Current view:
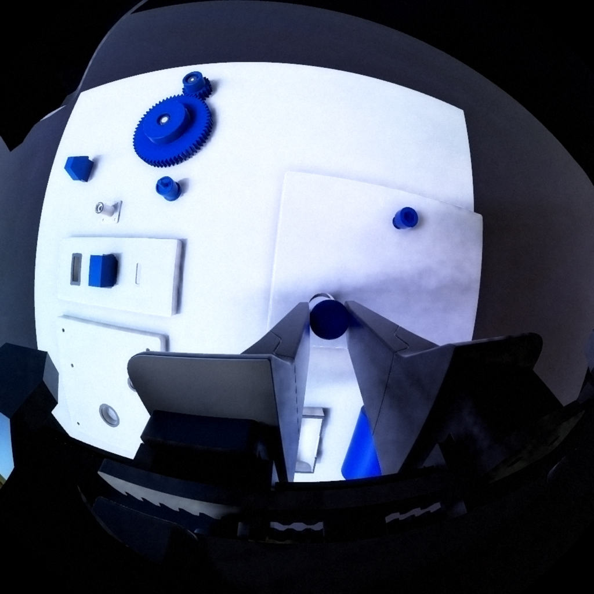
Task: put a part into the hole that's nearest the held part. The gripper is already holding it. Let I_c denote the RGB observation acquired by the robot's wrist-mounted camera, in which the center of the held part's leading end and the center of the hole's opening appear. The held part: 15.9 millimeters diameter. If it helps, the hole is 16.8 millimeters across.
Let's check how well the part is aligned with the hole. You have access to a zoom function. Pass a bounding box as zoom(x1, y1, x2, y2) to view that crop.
zoom(290, 250, 390, 350)
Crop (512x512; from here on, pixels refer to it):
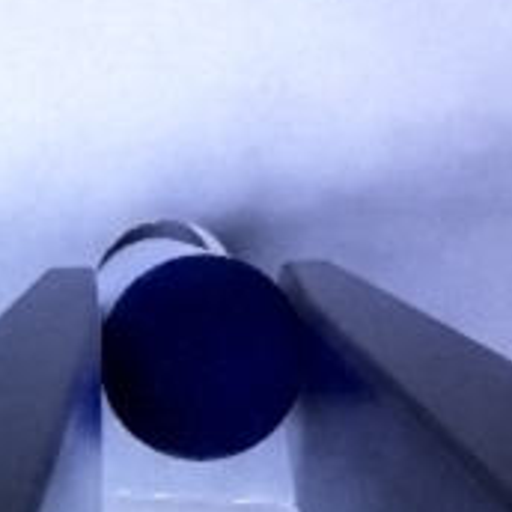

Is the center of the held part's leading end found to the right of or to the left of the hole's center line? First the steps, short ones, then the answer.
Leading end at (158, 309), hole at (166, 293)
Gap along the axis ≈ 3.6 mm
Pushed straight in, it lands at (153, 304)
Its miss has a component of 12.8 px to the left
Scale that way ≈ 8.56 px/mm
Offset = 12.8 / 8.56 = 1.5 mm
Answer: left

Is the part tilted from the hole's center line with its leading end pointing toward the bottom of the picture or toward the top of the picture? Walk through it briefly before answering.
Leading end at (158, 309)
30 mm back along its center line: (181, 335)
If it were straight, that would be at (206, 352)
The difference has a component of 18.1 px toward the top of the picture
At about 10.94 px/mm, that's 18.1 / 10.94 = 1.7 mm
Its tail end leans asin(1.7 / 30) = 3° that way, so its leading end points toward the bottom of the picture
Answer: down

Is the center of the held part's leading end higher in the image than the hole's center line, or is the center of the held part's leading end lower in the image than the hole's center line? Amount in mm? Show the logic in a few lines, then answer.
Leading end at (158, 309), hole at (166, 293)
Gap along the axis ≈ 3.6 mm
Pushed straight in, it lands at (153, 304)
Its miss has a component of 11.5 px toward the bottom of the picture
Scale that way ≈ 8.59 px/mm
Offset = 11.5 / 8.59 = 1.3 mm
Answer: 1.3 mm lower
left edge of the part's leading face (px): (87, 309)
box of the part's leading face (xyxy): [87, 238, 227, 378]
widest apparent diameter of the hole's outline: 146 px
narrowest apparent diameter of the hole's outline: 141 px
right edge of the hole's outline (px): (238, 292)
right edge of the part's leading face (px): (228, 308)
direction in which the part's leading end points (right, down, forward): [0.02, -0.03, 1.00]
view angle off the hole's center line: 11°
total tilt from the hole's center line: 5°
